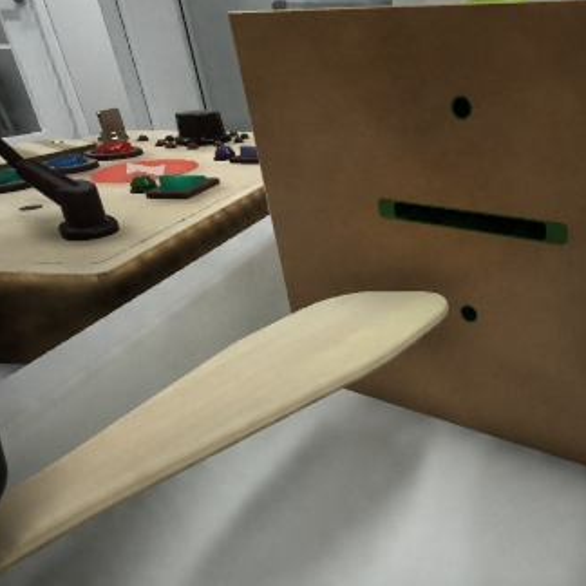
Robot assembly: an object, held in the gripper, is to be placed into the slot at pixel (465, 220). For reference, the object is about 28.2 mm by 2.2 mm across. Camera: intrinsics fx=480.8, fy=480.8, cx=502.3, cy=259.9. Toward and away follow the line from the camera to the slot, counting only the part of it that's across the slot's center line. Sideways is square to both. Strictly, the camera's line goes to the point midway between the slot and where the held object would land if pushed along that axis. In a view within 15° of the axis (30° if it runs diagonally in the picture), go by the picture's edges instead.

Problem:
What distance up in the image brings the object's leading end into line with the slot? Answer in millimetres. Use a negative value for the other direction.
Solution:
4.0
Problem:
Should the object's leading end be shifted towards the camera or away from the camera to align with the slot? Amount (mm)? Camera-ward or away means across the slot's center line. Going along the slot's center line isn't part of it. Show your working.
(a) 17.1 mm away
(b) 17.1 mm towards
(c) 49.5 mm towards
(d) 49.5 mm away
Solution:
Leading end at (399, 296), slot at (465, 220)
Gap along the axis ≈ 6.1 mm
Pushed straight in, it lands at (418, 282)
Its miss has a component of 74.6 px away from the camera
Scale that way ≈ 4.35 px/mm
Offset = 74.6 / 4.35 = 17.1 mm
Answer: b
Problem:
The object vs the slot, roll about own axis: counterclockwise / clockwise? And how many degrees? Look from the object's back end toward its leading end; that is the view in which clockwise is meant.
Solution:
11° counterclockwise
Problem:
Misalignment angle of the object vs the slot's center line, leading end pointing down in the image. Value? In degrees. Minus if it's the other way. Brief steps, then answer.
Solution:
Leading end at (399, 296)
50 mm back along its center line: (73, 490)
If it were straight, that would be at (92, 530)
The difference has a component of 44.2 px up in the image
At about 10.97 px/mm, that's 44.2 / 10.97 = 4.0 mm
Its back end leans asin(4.0 / 50) = 5° that way, so its leading end points down in the image
Answer: 5
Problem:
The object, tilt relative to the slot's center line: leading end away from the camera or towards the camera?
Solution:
Away
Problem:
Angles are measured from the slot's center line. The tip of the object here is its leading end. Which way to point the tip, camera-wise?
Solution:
Toward the camera.
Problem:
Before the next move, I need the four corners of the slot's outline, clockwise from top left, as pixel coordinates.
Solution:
(393, 201), (546, 223), (545, 240), (395, 217)
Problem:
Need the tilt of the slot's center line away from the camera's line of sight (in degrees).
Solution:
34
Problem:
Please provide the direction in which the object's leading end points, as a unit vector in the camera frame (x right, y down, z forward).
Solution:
[0.40, -0.29, 0.87]
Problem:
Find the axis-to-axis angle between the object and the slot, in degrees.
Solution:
6
